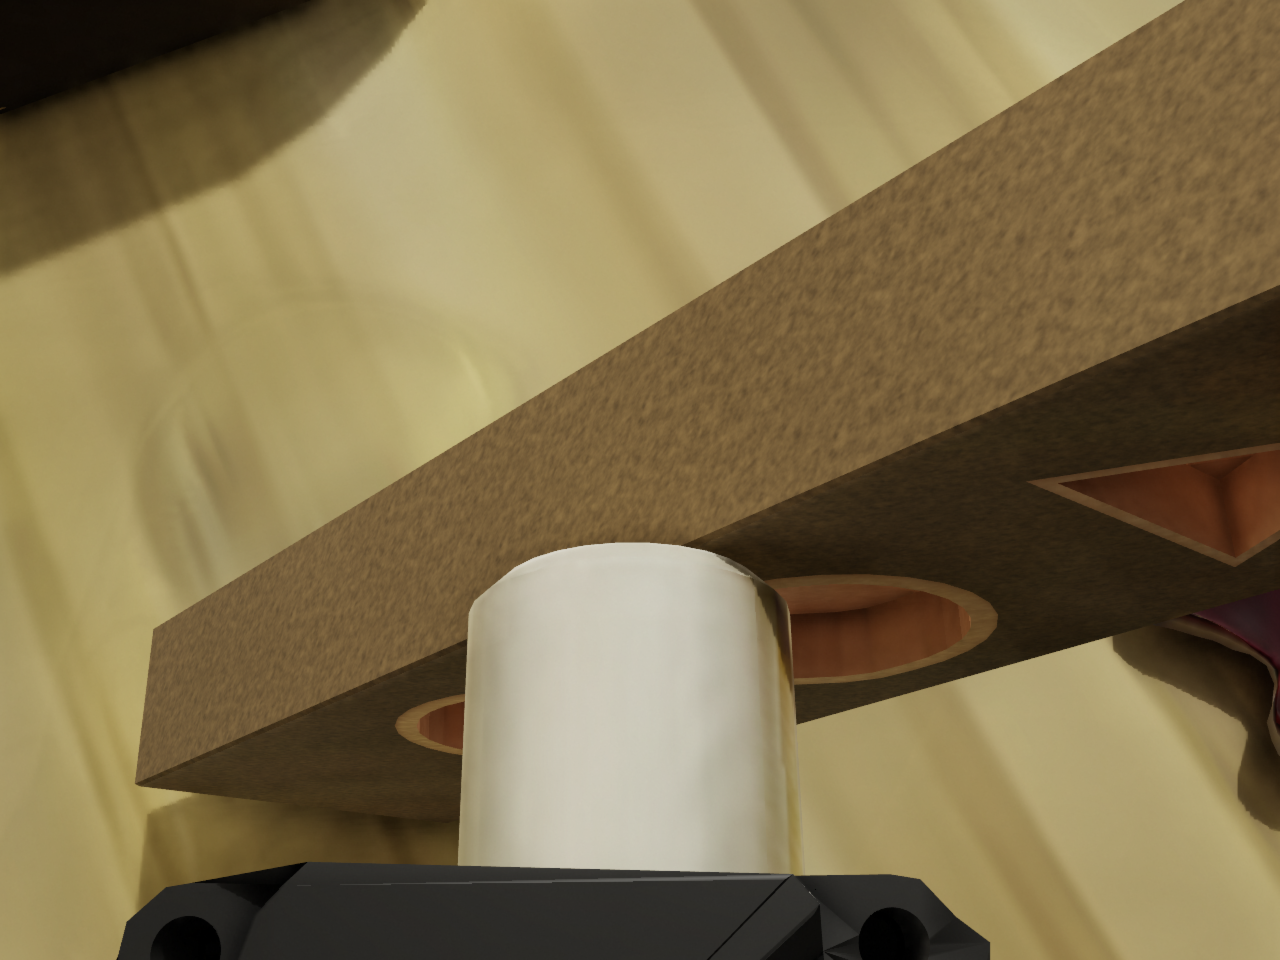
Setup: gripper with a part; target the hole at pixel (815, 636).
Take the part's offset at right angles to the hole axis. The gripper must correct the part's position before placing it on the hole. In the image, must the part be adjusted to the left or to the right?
To the right

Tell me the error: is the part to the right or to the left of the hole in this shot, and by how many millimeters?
To the left, 27 millimeters

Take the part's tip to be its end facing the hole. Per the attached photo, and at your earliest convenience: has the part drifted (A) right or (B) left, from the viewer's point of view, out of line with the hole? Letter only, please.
B

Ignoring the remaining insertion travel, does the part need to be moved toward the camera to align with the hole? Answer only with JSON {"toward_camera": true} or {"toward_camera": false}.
{"toward_camera": false}
